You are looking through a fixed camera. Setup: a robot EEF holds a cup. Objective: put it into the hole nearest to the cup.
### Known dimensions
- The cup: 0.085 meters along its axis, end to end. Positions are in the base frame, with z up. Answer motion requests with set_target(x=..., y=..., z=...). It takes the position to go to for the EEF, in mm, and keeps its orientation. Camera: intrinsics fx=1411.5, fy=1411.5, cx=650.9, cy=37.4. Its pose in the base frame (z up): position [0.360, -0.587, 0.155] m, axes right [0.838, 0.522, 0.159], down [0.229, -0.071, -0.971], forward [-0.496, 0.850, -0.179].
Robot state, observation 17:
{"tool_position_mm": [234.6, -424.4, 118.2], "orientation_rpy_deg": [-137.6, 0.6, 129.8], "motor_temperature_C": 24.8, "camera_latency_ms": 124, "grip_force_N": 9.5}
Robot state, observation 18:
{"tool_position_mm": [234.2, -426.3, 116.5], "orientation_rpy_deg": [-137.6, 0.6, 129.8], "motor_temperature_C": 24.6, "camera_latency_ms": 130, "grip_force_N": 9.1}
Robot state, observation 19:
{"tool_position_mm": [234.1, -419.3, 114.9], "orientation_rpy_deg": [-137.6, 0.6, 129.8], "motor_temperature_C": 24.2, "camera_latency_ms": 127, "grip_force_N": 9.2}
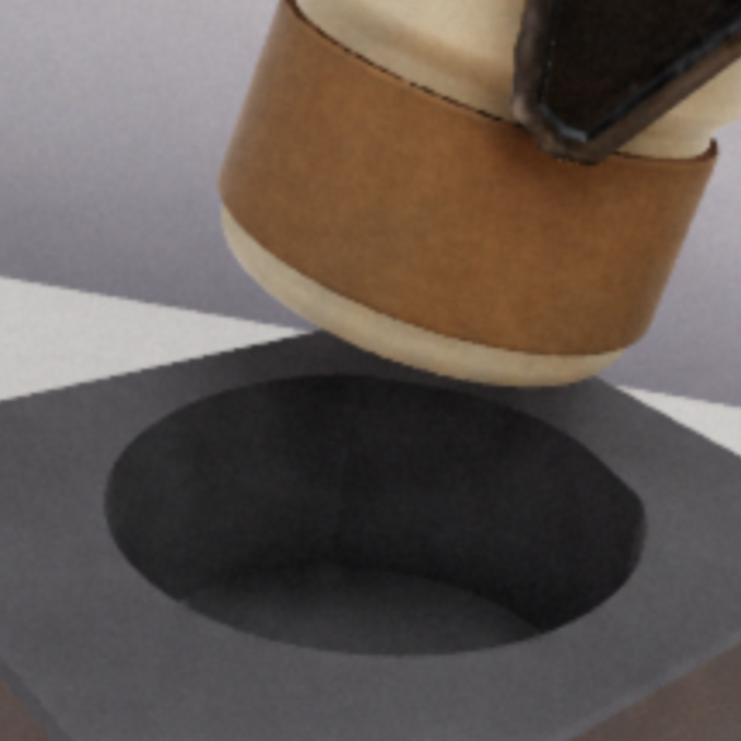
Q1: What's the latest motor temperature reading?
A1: 24.2 C

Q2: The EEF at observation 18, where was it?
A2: [234.2, -426.3, 116.5]

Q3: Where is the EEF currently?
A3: [234.1, -419.3, 114.9]

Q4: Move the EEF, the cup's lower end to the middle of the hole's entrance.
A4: set_target(x=252.4, y=-444.3, z=97.7)
